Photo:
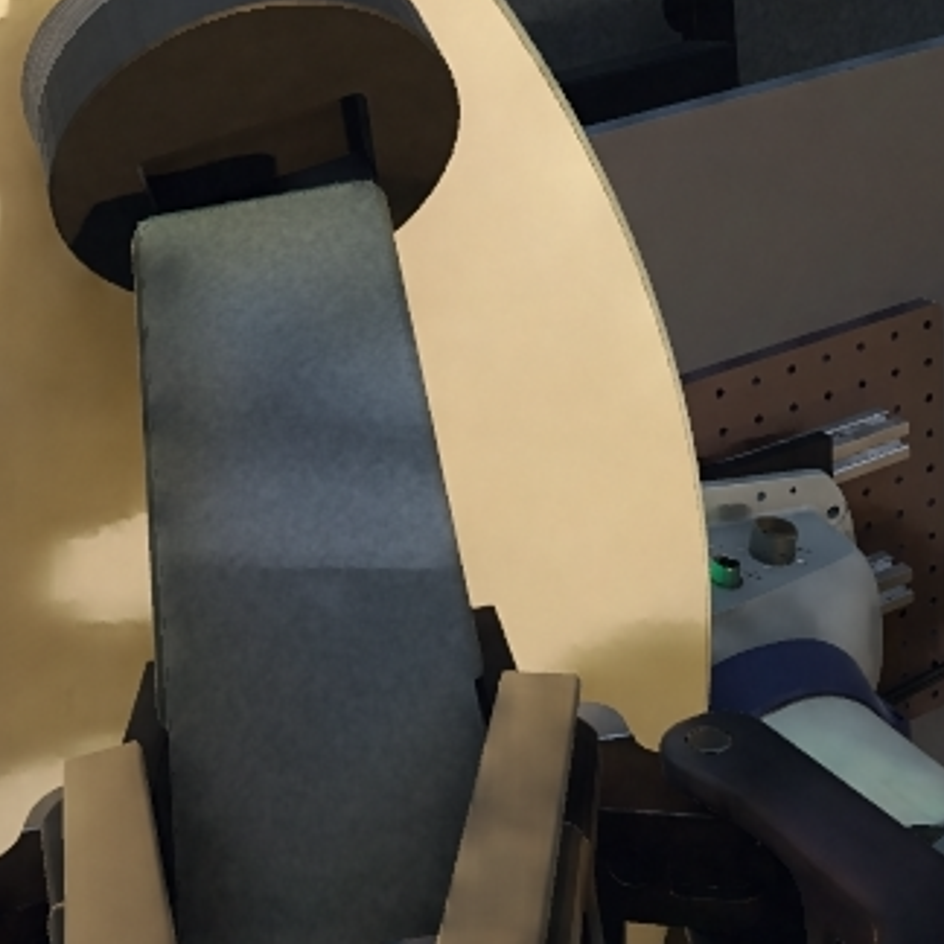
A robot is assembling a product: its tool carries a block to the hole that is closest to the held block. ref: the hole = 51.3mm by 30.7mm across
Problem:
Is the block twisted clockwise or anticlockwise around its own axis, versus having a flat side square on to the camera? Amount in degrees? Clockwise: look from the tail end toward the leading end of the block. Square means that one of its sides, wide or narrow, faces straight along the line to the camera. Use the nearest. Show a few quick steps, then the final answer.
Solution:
Across its leading end, its midline runs from (157,251) to (377,212)
Square to the camera, that would run from (155,246) to (377,217)
So it's rolled about 4° anticlockwise
Answer: anticlockwise, 4 degrees
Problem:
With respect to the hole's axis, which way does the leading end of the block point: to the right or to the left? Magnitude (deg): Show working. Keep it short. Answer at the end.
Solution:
Leading end at (266,232)
50 mm back along its center line: (297,461)
If it were straight, that would be at (339,441)
The difference has a component of 47.4 px to the left
At about 5.61 px/mm, that's 47.4 / 5.61 = 8.4 mm
Its tail end leans asin(8.4 / 50) = 10° that way, so its leading end points to the right
Answer: right, 10 degrees
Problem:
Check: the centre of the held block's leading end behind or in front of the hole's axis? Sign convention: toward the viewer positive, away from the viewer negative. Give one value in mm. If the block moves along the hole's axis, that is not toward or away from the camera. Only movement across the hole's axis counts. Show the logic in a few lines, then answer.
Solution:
Leading end at (266,232), hole at (263,173)
Gap along the axis ≈ 22.4 mm
Pushed straight in, it lands at (240,155)
Its miss has a component of 23.9 px toward the viewer
Scale that way ≈ 3.06 px/mm
Offset = 23.9 / 3.06 = 7.8 mm
Answer: 7.8
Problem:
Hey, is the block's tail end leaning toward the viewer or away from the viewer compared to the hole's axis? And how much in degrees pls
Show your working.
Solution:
If it were straight, the block would be seen about 52° from end-on
It's seen about 56° from end-on
Its tail end leans 56 - 52 = 4° away from the viewer, so its leading end points toward the viewer
Answer: away, 4 degrees
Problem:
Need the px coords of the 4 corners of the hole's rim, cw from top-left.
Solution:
(134,163), (365,90), (378,181), (170,249)
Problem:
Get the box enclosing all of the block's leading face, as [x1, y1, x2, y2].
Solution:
[140, 171, 381, 286]
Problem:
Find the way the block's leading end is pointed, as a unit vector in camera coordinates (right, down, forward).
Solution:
[-0.13, -0.83, 0.54]
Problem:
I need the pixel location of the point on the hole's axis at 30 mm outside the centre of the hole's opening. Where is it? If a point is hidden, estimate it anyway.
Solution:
(300,276)
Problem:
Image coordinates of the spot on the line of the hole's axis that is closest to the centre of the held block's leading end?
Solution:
(290,248)
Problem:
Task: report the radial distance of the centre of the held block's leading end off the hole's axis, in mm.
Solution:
8.6 mm
